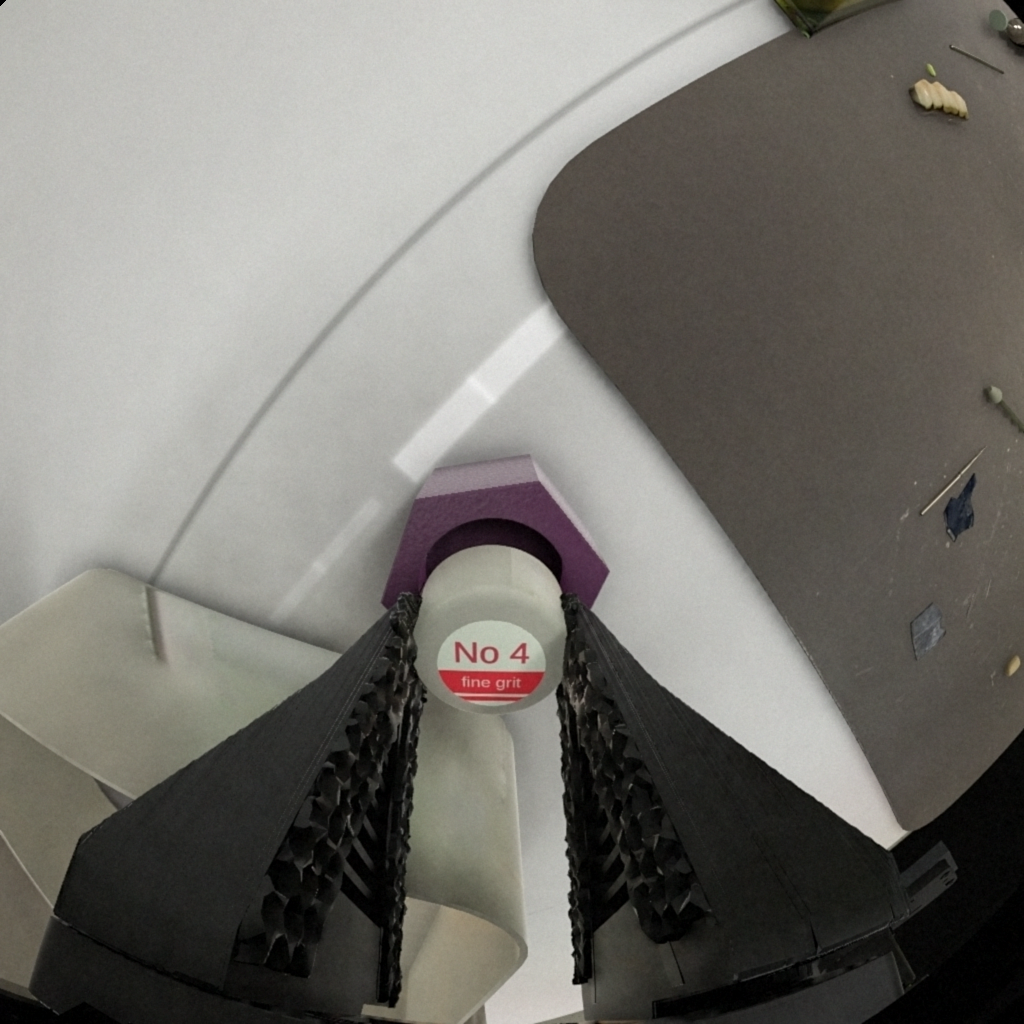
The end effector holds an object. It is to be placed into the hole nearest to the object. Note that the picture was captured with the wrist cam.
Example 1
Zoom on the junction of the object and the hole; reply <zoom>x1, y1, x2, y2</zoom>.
<zoom>380, 460, 640, 720</zoom>
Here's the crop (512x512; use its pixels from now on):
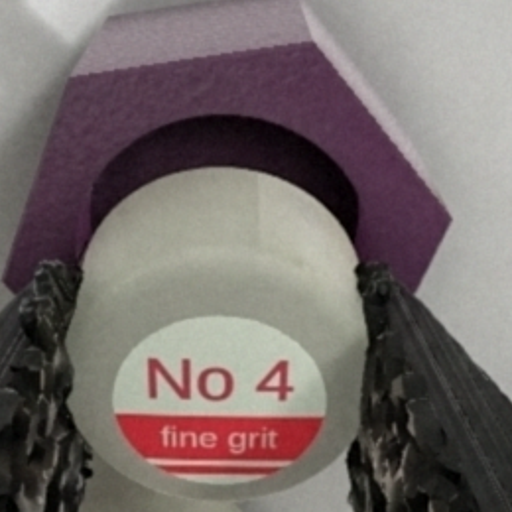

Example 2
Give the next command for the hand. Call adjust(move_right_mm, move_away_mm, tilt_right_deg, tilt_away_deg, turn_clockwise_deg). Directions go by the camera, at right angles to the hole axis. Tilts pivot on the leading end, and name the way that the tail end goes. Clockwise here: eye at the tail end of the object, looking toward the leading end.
adjust(0.1, -3.4, 0, -4, 0)

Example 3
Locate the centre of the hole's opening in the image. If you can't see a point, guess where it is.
[223, 255]

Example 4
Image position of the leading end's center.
[220, 294]

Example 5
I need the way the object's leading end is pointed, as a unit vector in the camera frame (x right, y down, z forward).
[-0.02, -0.34, 0.94]

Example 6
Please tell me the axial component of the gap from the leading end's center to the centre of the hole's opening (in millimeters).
2.6

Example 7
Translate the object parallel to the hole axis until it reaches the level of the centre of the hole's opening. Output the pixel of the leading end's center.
[221, 283]

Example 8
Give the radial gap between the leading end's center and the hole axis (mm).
3.5
